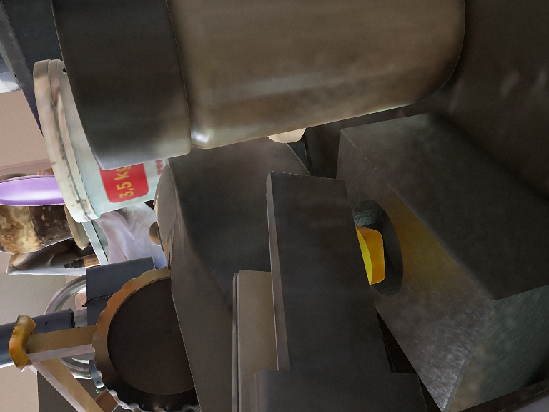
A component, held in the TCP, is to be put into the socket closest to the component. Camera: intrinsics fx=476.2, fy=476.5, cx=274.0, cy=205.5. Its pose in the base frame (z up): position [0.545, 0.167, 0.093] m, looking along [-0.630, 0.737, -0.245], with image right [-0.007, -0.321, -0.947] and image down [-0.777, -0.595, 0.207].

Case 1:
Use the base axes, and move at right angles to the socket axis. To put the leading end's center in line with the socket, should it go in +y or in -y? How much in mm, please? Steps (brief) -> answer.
Move down in the image ≈ -0.7 mm, along [-0.66, -0.75, 0.00]
Move away from the camera ≈ -0.4 mm, along [-0.75, 0.66, 0.00]
y: -0.7 × -0.75 + -0.4 × 0.66 = 0.3 mm
So: +y, 0.3 mm
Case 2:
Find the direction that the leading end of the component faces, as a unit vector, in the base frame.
[-0.14, 0.14, -0.98]
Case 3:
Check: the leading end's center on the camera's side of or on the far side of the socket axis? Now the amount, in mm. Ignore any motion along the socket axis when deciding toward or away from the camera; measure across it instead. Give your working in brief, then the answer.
Leading end at [368, 251], socket at [375, 247]
Gap along the axis ≈ 2.5 mm
Pushed straight in, it lands at [375, 249]
Its miss has a component of 0.6 px away from the camera
Scale that way ≈ 1.44 px/mm
Offset = 0.6 / 1.44 = 0.4 mm
So: Far side, 0.4 mm
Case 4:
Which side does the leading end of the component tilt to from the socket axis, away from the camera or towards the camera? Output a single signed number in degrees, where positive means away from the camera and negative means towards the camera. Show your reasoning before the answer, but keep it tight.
If it were straight, the component would be seen about 66° from end-on
It's seen about 55° from end-on
Its rear end leans 66 - 55 = 11° towards the camera, so its leading end points away from the camera
So: 11
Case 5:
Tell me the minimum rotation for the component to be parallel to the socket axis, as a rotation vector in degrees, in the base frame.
[-8, -8, 0]
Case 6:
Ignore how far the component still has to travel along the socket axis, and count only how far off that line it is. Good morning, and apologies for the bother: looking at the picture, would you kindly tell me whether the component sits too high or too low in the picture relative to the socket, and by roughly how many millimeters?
Too low, by 0.7 mm
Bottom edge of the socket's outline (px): [389, 297]
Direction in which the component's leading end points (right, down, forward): [0.88, -0.18, 0.43]
